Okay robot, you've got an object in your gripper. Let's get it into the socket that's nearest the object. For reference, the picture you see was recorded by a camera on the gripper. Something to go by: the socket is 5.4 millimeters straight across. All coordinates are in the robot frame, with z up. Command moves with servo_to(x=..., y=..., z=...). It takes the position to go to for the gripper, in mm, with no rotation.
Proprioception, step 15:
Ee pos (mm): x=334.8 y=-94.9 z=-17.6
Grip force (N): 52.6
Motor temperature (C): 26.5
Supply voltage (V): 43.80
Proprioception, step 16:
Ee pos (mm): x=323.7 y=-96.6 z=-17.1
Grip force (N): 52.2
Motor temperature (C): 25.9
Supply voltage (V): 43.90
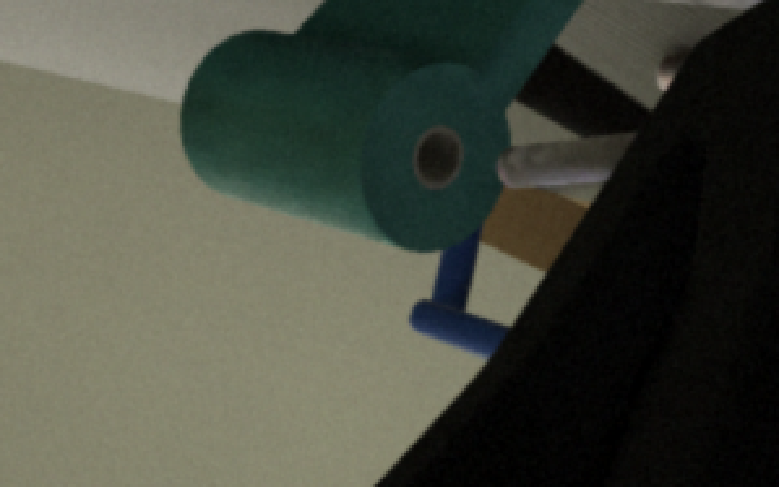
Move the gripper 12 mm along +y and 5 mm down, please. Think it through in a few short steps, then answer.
Now at x=323.7 y=-96.6 z=-17.1
Move by x=0.0 y=12.0 z=-5.0
x: 323.7 + 0.0 = 323.7
y: -96.6 + 12.0 = -84.6
z: -17.1 - 5.0 = -22.1
So: servo_to(x=323.7, y=-84.6, z=-22.1)
